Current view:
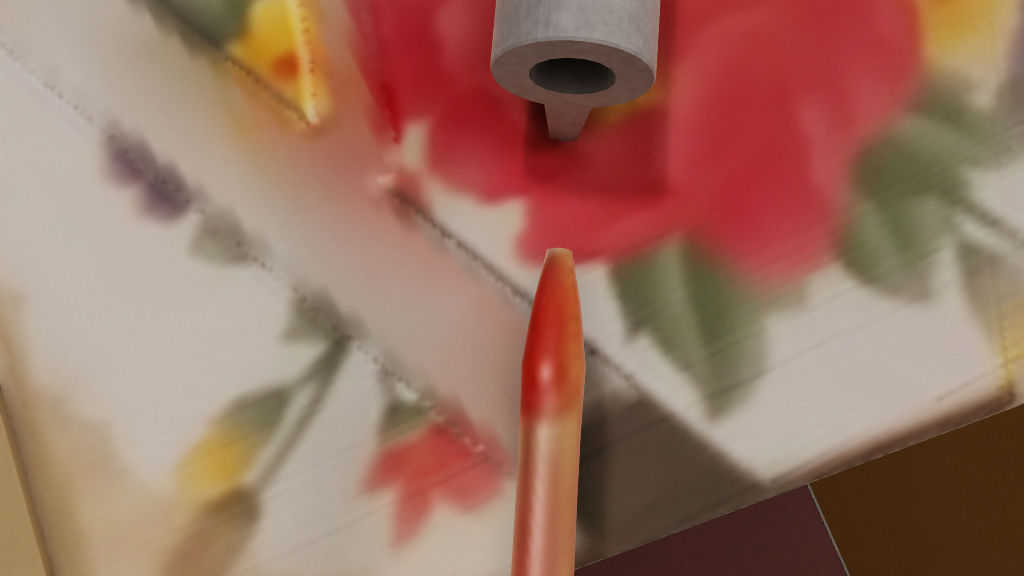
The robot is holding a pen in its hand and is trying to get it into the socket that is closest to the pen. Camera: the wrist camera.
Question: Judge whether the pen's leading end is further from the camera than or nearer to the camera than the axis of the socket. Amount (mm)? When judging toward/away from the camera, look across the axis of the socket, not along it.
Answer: nearer, 3 mm
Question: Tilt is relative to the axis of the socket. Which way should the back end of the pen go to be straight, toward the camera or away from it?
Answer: Away from the camera, by 2°.
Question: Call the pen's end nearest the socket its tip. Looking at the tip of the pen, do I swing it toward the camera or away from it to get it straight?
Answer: Toward
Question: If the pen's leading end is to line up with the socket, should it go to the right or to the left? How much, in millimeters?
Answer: 0 mm
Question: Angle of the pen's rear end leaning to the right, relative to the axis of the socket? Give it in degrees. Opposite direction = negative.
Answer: 1
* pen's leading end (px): [559, 251]
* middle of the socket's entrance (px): [572, 76]
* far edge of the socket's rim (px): [571, 94]
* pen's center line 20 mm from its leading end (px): [553, 367]
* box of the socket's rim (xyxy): [528, 57, 616, 94]
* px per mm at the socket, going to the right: 5.6
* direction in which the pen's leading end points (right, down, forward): [0.06, -0.97, 0.23]
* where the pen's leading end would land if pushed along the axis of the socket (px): [573, 70]
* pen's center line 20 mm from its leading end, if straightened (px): [550, 368]
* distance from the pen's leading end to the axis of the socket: 3 mm
